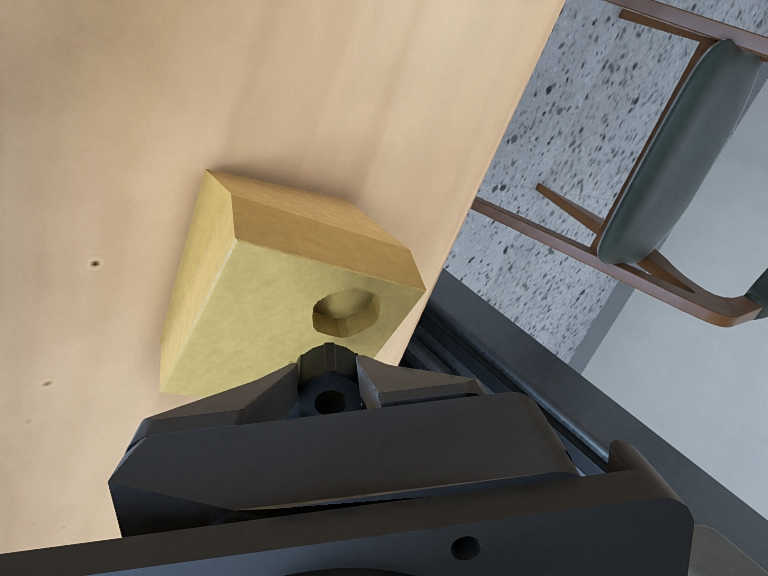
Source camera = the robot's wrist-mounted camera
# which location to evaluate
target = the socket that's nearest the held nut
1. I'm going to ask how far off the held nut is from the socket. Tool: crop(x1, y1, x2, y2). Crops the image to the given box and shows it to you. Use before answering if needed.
crop(210, 220, 460, 470)
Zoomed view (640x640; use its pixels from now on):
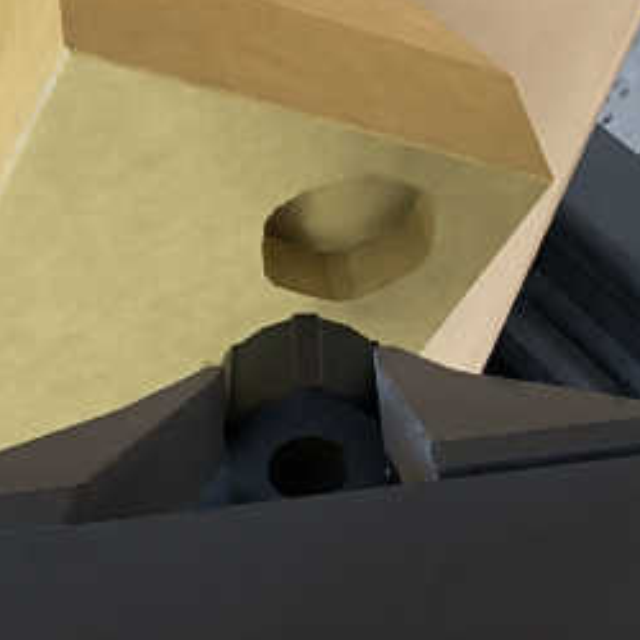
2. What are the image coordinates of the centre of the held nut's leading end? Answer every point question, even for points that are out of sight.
(305, 381)
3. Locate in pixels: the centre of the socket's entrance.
(349, 239)
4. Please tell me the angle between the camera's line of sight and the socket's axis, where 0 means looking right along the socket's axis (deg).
47.9°
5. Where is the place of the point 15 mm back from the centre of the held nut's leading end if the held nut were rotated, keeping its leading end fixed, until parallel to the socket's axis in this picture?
(327, 485)
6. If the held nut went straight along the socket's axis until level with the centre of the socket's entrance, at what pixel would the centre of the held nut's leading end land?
(279, 259)
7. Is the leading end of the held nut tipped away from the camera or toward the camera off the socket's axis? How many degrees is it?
Away, 16.0°
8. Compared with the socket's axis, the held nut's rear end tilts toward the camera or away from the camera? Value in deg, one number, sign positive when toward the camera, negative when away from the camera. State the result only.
16.0
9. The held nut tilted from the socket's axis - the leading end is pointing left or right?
Right
